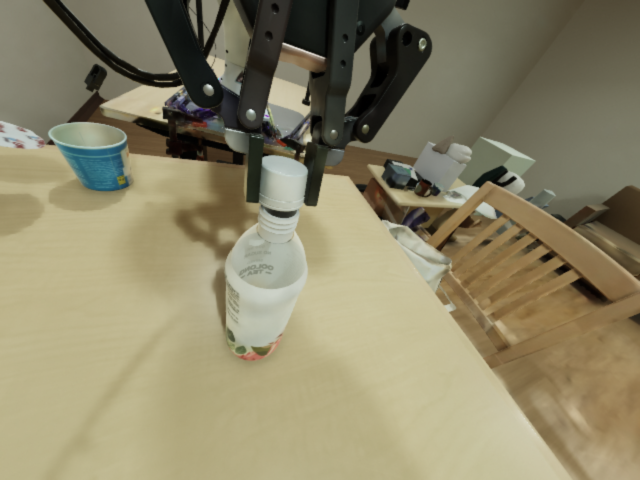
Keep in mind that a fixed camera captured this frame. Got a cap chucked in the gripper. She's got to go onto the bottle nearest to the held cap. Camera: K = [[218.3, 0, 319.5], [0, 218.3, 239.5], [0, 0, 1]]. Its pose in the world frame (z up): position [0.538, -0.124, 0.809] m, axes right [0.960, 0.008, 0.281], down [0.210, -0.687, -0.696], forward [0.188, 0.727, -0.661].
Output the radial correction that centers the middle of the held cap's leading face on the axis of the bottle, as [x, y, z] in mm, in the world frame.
[2.3, -6.7, 0.0]

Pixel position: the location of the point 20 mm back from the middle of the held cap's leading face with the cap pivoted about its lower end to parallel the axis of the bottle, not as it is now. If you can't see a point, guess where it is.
(284, 171)

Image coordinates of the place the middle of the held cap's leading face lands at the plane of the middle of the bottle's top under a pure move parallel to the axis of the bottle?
(278, 200)

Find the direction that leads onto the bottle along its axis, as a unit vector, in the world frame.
[0.00, 0.00, -1.00]

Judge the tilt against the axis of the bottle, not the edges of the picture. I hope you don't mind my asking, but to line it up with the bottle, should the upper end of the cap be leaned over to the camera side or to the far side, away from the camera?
Camera side

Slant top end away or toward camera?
toward

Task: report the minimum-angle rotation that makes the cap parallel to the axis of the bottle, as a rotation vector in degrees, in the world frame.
[6, 1, 0]

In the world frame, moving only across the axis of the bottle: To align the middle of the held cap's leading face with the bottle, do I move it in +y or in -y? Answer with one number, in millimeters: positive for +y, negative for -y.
-7

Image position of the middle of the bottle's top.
(280, 207)

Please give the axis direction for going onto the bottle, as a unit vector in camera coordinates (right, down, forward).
[-0.28, 0.70, 0.66]

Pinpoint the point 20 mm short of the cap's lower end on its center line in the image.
(283, 169)

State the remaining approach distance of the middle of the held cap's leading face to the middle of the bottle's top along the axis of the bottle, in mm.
2 mm

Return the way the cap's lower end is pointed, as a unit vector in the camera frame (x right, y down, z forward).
[-0.26, 0.77, 0.59]

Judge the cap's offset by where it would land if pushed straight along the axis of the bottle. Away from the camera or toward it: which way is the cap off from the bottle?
away

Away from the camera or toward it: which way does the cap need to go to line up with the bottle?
toward

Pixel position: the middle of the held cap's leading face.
(279, 198)
